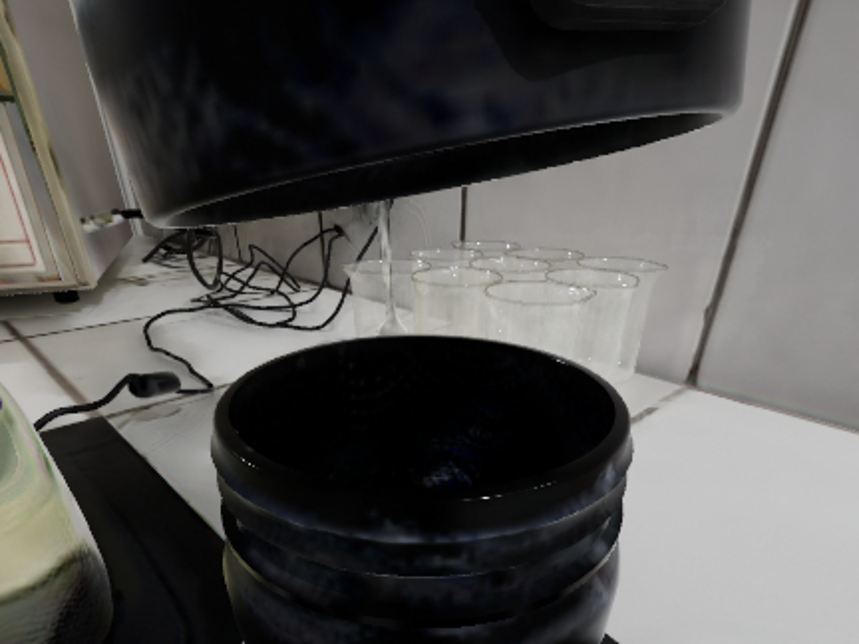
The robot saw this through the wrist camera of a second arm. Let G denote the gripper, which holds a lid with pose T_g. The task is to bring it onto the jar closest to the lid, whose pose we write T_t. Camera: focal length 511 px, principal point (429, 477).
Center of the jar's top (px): (422, 389)
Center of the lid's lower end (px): (431, 180)
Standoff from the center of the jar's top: 26.1 mm
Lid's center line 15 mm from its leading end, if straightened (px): (432, 18)
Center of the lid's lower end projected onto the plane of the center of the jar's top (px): (429, 382)
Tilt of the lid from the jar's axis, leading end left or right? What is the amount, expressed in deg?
Right, 10 degrees
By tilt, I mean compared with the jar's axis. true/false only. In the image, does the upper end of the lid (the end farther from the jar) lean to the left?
true
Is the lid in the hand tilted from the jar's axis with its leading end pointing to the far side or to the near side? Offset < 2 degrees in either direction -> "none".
Near side
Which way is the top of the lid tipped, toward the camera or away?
away
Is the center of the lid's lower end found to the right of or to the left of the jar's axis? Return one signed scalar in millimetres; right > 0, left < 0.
1.1
